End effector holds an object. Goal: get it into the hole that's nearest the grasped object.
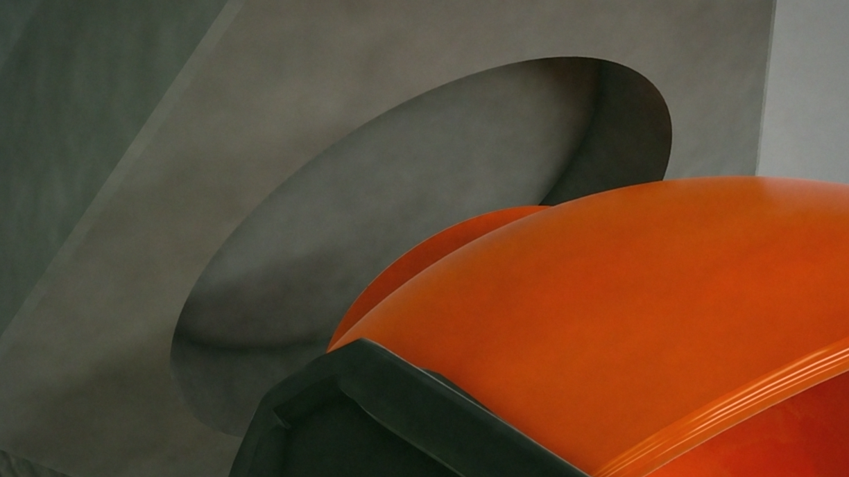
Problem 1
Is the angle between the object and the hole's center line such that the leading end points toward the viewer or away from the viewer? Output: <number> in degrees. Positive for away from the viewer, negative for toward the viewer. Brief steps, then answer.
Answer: If it were straight, the object would be seen about 67° from end-on
It's seen about 53° from end-on
Its back end leans 67 - 53 = 14° toward the viewer, so its leading end points away from the viewer
Final answer: 14
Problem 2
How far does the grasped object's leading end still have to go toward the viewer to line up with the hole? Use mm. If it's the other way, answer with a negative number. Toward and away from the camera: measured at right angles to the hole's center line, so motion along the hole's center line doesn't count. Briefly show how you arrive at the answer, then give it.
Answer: Leading end at (477, 338), hole at (440, 276)
Gap along the axis ≈ 14.8 mm
Pushed straight in, it lands at (428, 261)
Its miss has a component of 18.4 px toward the viewer
Scale that way ≈ 3.05 px/mm
Offset = 18.4 / 3.05 = 6.0 mm
Final answer: -6.0
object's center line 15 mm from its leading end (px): (526, 414)
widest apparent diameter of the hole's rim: 571 px
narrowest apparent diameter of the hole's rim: 271 px
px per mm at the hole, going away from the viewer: 2.9
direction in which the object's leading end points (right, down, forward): [-0.41, -0.62, 0.67]
